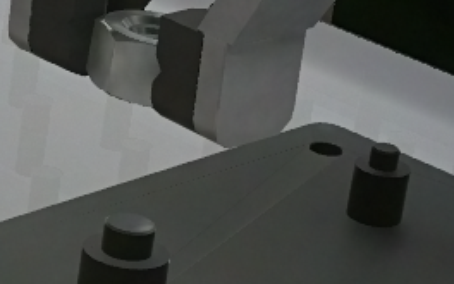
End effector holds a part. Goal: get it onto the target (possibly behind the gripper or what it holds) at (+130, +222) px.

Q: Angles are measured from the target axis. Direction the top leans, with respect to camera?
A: Away from the camera.
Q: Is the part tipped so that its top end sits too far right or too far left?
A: right
